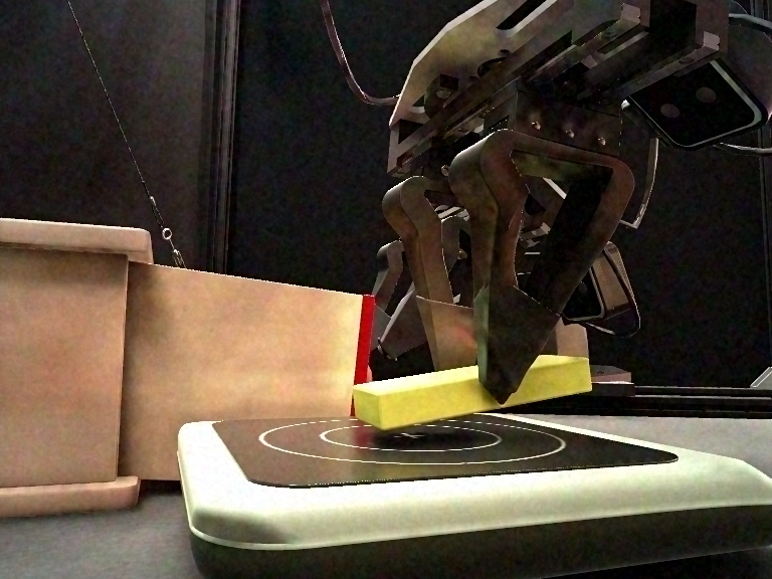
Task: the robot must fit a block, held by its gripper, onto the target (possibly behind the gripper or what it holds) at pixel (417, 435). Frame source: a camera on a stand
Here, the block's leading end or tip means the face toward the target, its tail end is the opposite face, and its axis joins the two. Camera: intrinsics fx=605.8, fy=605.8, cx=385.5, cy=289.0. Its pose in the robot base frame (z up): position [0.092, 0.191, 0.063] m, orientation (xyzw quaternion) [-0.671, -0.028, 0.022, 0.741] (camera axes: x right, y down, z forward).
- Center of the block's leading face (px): (475, 405)
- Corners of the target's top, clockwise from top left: (186, 419), (498, 410), (754, 458), (214, 497)
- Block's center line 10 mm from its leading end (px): (472, 376)
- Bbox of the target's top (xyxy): [186, 410, 754, 497]
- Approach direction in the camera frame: [-0.01, 1.00, -0.10]
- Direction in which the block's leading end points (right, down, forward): [0.11, 0.99, -0.02]
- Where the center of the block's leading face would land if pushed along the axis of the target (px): (475, 436)

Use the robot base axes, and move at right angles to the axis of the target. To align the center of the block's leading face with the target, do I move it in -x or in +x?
-x

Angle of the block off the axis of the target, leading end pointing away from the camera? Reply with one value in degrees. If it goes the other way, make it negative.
5

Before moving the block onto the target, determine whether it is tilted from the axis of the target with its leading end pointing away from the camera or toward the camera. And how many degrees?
Away, 5°

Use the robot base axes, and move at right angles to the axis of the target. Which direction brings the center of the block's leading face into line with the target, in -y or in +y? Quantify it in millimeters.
Unclear from this view: somewhere between 5.0 mm -y and 6.0 mm +y. I'd look again from closer, or from another side.

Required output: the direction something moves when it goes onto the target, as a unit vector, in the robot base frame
[0.00, 0.00, -1.00]

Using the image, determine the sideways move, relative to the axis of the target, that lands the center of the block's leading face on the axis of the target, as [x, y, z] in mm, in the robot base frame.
[-19.8, 0.3, 0.0]

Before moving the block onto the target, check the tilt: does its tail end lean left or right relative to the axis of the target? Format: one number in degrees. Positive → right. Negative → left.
-7

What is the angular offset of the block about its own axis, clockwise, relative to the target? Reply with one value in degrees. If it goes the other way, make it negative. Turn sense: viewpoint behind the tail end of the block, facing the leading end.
0
